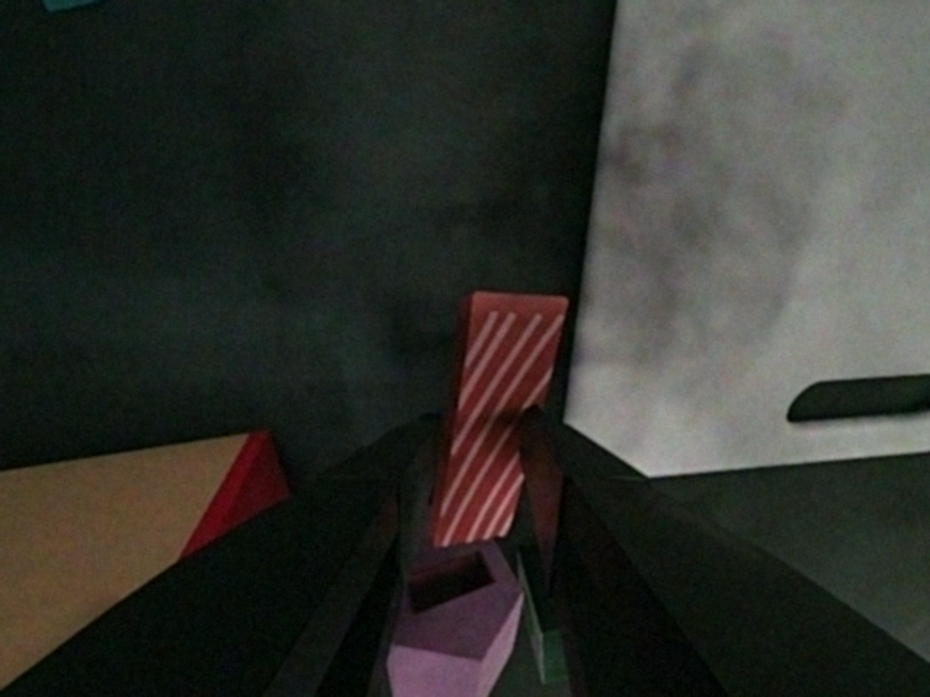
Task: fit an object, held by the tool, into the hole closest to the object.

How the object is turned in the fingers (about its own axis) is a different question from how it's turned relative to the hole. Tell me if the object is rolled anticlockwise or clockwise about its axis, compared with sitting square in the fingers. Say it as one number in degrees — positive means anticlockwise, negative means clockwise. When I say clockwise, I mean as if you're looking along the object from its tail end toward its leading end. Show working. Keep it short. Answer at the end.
Across its leading end, its midline runs from (430, 536) to (502, 524)
Square in the fingers, that would run from (430, 524) to (505, 535)
So it's rolled about 20° anticlockwise
=> 20
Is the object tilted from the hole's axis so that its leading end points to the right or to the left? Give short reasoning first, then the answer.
Leading end at (467, 530)
50 mm back along its center line: (494, 398)
If it were straight, that would be at (481, 395)
The difference has a component of 12.9 px to the right
At about 3.76 px/mm, that's 12.9 / 3.76 = 3.4 mm
Its tail end leans asin(3.4 / 50) = 4° that way, so its leading end points to the left
=> left
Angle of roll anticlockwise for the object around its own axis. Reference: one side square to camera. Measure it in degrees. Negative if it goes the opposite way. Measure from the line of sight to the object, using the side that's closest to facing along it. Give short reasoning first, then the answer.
Across its leading end, its midline runs from (430, 536) to (502, 524)
Square to the camera, that would run from (431, 520) to (505, 539)
So it's rolled about 28° anticlockwise
=> 28
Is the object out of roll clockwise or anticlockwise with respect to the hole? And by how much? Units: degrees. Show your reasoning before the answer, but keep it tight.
Across its leading end, its midline runs from (430, 536) to (502, 524)
Matched to the hole, that would run from (431, 540) to (500, 521)
So it's rolled about 6° clockwise
=> clockwise, 6°
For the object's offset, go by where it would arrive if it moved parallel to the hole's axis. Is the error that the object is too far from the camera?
Yes
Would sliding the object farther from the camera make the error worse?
Yes
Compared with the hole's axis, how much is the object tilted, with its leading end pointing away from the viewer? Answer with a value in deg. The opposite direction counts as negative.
1
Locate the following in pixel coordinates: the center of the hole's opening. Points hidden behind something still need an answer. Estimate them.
(449, 579)
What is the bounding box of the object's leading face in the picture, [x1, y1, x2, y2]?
[427, 513, 507, 549]
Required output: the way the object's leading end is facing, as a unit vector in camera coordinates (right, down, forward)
[-0.14, 0.91, 0.40]
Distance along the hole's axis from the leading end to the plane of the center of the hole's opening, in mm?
22.1 mm
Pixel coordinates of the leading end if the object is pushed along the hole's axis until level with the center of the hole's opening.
(462, 576)
